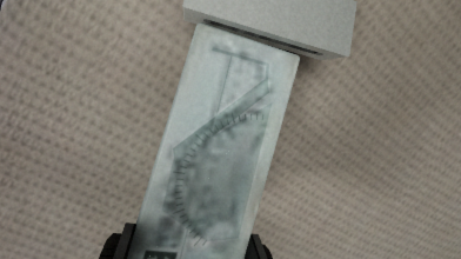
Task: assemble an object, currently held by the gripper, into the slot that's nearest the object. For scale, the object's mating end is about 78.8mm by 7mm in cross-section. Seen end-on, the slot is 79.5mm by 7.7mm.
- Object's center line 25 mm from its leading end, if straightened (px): [243, 74]
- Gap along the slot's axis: 2.5 mm
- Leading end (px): [251, 39]
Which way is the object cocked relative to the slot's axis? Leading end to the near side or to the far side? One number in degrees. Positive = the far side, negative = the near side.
-6.6
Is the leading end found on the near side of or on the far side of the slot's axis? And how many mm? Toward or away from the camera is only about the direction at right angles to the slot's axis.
Hard to tell from this view: somewhere between 9.0 mm to the near side and 5.0 mm to the far side. A closer look or another angle would help.
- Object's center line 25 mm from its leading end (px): [241, 73]
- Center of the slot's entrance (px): [266, 38]
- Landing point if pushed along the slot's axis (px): [252, 36]
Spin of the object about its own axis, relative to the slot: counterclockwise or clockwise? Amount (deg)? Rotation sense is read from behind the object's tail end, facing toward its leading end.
Clockwise, 2.4 deg
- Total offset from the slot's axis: 10.0 mm
